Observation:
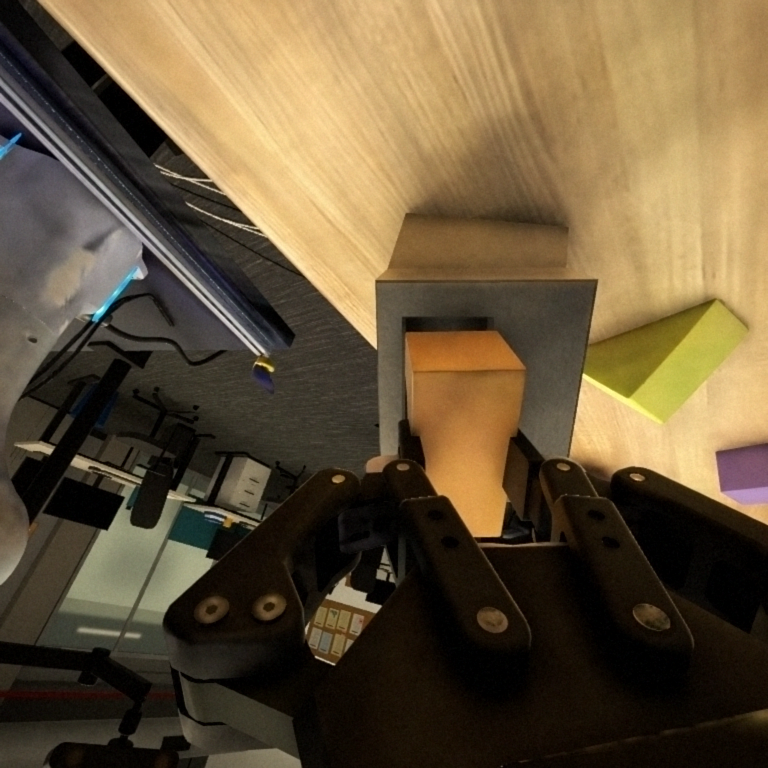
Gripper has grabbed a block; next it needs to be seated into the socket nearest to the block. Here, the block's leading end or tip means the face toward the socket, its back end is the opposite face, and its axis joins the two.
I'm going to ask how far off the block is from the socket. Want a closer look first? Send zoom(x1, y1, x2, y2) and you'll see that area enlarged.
zoom(310, 210, 620, 520)
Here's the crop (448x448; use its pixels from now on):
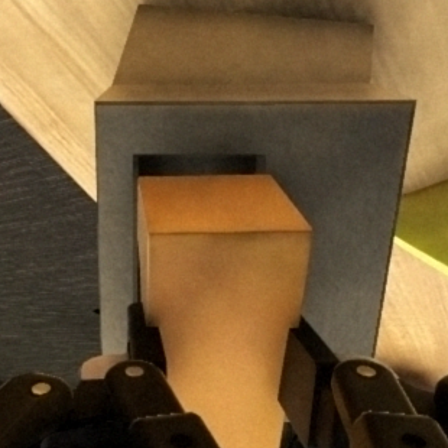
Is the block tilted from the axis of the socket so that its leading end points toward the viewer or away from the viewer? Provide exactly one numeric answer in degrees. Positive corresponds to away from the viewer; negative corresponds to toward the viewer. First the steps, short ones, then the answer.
If it were straight, the block would be seen about 25° from end-on
It's seen about 32° from end-on
Its back end leans 32 - 25 = 7° away from the viewer, so its leading end points toward the viewer
Final answer: -7
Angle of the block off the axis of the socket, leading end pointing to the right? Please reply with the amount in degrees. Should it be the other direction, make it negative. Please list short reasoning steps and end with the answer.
Leading end at (196, 289)
30 mm back along its center line: (212, 347)
If it were straight, that would be at (197, 337)
The difference has a component of 14.9 px to the right
At about 3.83 px/mm, that's 14.9 / 3.83 = 3.9 mm
Its back end leans asin(3.9 / 30) = 7° that way, so its leading end points to the left
Final answer: -7
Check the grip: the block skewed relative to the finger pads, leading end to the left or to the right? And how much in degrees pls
0 deg
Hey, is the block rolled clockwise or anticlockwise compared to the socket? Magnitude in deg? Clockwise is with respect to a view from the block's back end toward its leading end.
Clockwise, 1 deg
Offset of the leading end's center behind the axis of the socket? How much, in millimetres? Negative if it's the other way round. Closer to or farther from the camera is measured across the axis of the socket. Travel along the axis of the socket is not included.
2.1
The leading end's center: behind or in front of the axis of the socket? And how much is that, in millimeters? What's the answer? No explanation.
Behind, 2.1 mm
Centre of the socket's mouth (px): (193, 274)
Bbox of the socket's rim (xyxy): [131, 153, 266, 381]
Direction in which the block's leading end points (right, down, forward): [-0.02, -0.45, 0.89]
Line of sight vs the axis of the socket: 23 deg
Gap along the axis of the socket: 7.0 mm
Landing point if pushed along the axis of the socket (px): (195, 280)
